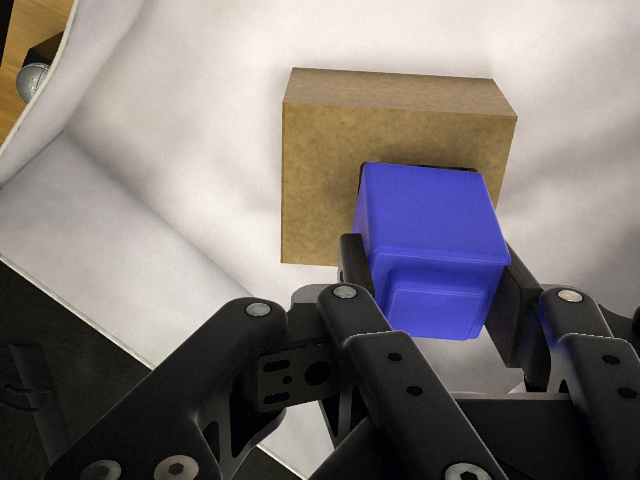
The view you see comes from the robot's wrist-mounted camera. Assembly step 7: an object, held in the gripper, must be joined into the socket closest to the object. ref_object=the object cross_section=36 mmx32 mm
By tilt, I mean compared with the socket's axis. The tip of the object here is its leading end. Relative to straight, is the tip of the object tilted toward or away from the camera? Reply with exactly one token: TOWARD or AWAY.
TOWARD
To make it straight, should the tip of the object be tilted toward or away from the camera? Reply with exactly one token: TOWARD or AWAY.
AWAY
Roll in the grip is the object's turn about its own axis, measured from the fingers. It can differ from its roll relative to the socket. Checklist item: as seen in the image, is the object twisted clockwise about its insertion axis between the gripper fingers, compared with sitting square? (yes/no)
Yes
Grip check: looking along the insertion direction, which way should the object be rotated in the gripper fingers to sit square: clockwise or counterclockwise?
Counterclockwise
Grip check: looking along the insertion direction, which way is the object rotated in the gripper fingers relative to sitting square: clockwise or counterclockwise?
Clockwise
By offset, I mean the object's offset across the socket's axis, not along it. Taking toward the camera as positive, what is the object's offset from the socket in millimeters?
4 mm
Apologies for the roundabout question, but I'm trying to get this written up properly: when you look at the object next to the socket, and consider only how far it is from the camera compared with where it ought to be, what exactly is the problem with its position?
It's too close to the camera
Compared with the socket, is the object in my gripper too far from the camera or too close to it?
It's too close to the camera.
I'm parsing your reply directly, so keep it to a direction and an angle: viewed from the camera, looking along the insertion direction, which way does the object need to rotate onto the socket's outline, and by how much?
counterclockwise 4°
